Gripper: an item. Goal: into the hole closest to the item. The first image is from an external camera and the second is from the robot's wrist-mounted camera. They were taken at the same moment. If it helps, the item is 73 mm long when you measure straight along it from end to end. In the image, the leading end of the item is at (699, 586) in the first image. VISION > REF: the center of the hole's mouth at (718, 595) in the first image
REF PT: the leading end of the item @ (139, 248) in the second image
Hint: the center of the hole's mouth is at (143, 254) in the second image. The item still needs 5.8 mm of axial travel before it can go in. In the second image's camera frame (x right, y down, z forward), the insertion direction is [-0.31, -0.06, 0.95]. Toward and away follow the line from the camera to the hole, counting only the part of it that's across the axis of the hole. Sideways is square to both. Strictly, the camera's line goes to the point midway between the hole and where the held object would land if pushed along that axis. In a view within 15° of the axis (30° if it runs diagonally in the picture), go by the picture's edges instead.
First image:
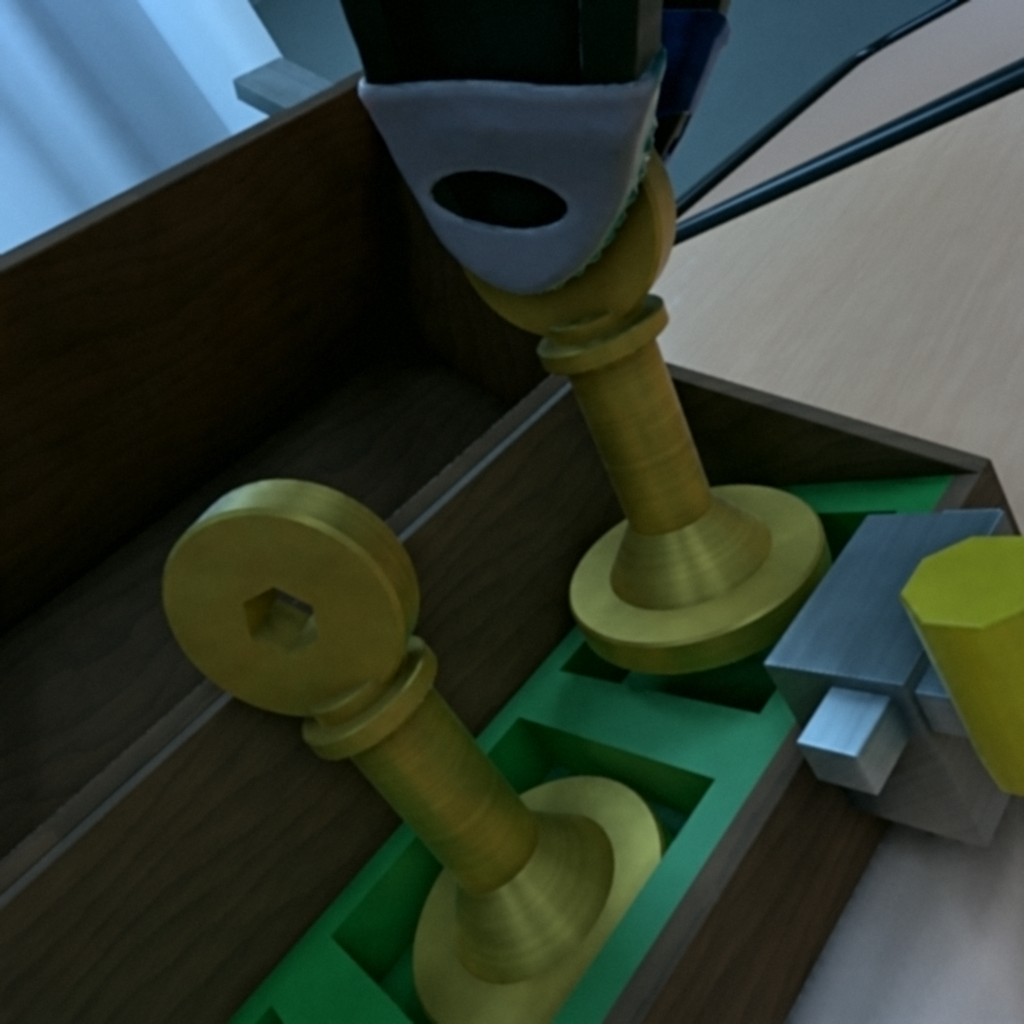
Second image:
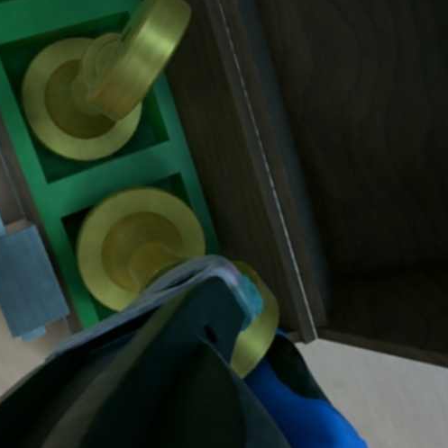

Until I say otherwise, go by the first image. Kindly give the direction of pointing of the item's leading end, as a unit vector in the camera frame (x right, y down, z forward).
[0.40, 0.81, 0.42]
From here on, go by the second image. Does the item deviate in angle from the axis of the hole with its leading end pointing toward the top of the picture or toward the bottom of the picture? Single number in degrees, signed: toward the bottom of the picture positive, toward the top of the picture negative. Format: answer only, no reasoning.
-8
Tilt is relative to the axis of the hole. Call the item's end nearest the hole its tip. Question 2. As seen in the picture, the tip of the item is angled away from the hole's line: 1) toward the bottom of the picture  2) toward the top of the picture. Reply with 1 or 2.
2
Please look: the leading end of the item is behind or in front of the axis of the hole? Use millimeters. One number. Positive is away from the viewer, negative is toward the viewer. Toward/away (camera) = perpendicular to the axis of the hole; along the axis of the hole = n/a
-4
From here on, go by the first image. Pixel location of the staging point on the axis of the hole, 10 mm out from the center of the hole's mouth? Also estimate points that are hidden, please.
(690, 548)
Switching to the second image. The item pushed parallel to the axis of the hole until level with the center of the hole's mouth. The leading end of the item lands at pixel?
(133, 245)
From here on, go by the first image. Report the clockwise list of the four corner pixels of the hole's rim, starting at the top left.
(690, 516), (899, 509), (760, 715), (557, 671)
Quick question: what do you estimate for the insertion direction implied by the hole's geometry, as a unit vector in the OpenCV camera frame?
[0.53, 0.78, 0.33]
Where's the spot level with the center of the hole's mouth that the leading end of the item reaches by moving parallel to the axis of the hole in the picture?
(715, 613)
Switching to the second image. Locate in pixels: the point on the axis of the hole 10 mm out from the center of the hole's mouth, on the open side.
(154, 259)
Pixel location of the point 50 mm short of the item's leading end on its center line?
(187, 307)
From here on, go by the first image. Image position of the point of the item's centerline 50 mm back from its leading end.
(586, 292)
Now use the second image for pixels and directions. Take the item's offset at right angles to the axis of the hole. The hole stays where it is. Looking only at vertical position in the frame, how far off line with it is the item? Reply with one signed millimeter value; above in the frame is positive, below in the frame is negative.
+1 mm
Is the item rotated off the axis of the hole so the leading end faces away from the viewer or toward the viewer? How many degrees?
Away, 4 degrees
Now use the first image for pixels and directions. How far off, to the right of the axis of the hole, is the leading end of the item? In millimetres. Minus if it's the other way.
-2
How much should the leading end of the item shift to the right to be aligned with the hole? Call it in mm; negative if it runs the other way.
2
